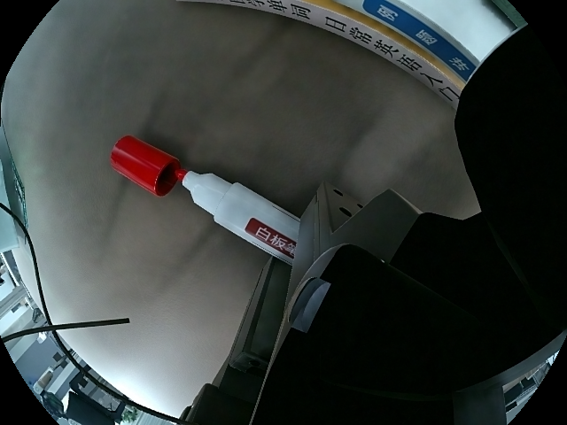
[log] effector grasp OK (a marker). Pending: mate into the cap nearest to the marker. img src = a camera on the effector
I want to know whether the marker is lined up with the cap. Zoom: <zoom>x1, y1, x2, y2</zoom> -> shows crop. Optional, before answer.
<zoom>140, 110, 260, 230</zoom>
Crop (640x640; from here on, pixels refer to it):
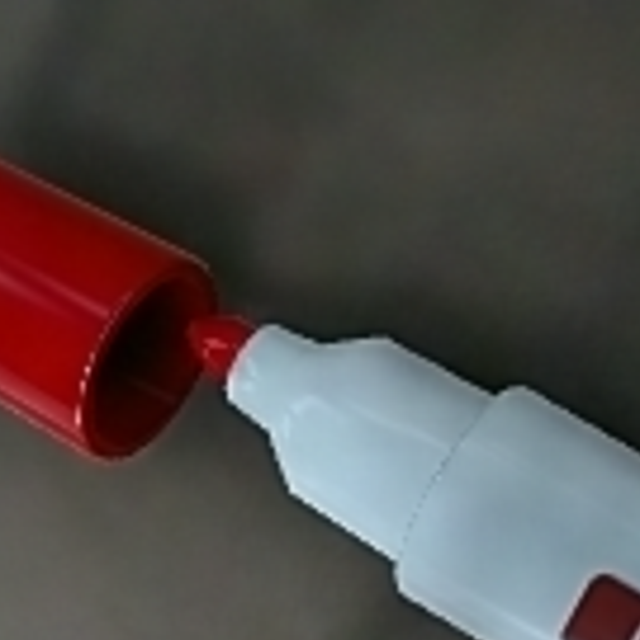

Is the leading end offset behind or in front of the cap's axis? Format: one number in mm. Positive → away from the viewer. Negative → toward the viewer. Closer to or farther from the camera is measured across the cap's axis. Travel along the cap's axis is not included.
0

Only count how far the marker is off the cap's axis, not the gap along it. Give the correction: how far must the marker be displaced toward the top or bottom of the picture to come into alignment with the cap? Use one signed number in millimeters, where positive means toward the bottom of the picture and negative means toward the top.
+4 mm

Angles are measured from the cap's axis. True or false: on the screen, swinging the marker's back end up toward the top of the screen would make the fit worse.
False
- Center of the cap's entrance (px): (153, 362)
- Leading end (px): (193, 326)
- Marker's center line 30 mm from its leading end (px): (531, 530)
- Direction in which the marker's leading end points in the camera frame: [-0.86, -0.50, -0.05]
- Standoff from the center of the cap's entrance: 2 mm
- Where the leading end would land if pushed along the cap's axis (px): (177, 317)
